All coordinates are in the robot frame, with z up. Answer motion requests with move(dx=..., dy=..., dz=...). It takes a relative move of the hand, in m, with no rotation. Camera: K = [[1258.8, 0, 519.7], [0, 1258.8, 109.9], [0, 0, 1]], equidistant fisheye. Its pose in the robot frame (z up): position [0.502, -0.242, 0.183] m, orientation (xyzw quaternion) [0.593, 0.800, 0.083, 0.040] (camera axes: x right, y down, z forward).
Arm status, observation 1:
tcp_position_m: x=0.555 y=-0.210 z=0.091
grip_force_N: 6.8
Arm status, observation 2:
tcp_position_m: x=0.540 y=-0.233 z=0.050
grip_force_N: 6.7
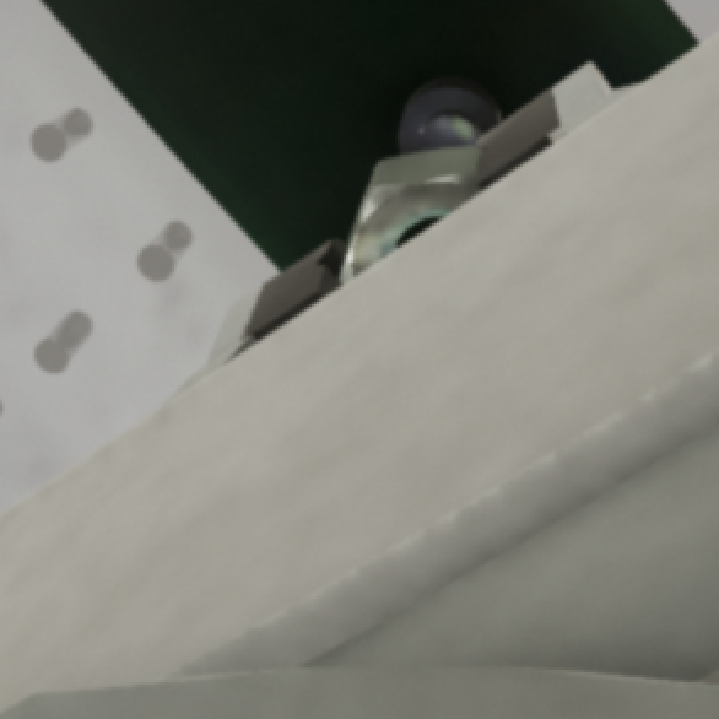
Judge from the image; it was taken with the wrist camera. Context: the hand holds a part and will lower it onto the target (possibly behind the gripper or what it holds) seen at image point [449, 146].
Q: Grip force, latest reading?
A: 6.7 N
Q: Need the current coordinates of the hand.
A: x=0.540 y=-0.233 z=0.050
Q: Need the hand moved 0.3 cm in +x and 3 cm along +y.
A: move(dx=0.003, dy=0.030, dz=0.000)
